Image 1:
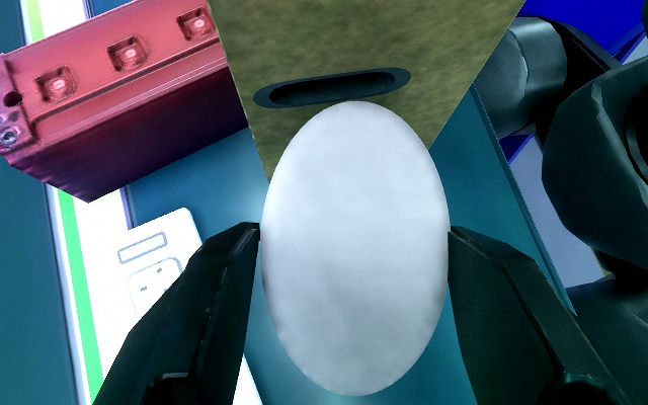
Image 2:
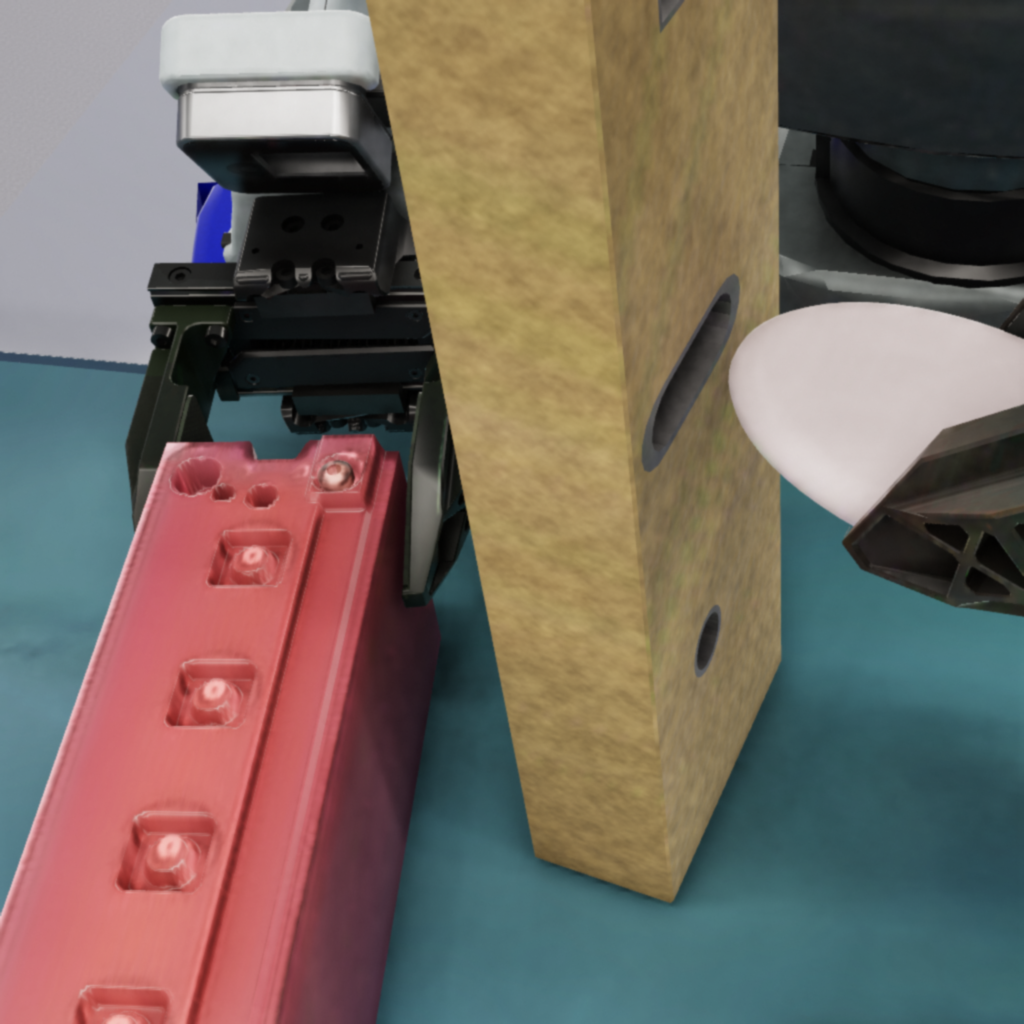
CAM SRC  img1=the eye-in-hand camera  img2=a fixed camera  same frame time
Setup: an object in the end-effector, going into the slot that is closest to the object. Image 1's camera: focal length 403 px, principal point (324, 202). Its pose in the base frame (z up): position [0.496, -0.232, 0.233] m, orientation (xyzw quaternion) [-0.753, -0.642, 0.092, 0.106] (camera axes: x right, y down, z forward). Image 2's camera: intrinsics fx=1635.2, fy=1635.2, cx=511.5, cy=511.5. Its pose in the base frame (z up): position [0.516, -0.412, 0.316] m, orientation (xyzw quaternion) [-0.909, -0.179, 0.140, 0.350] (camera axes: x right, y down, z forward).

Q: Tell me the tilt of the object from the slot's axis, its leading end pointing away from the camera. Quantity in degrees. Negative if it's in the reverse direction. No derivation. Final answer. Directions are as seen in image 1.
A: -4
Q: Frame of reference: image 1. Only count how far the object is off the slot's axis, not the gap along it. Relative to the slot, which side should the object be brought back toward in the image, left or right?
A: Left
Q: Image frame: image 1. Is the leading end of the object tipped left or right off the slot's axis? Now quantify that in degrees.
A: 12 degrees right
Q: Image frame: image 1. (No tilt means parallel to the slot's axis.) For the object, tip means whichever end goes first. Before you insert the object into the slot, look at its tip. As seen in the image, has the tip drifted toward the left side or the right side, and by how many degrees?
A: The right side, 12 degrees
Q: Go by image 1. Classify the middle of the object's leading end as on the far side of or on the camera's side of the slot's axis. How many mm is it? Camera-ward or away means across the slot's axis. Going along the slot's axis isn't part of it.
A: 1.9 mm to the camera's side
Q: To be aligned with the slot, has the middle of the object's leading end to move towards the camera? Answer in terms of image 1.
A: no
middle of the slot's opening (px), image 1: (332, 89)
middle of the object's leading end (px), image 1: (358, 101)
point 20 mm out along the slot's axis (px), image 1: (344, 152)
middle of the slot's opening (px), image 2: (693, 370)
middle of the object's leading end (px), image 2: (742, 342)
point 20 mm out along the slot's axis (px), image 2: (806, 393)
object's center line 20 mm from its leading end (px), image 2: (848, 388)
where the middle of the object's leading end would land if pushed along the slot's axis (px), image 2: (705, 334)
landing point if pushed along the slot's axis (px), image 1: (354, 80)
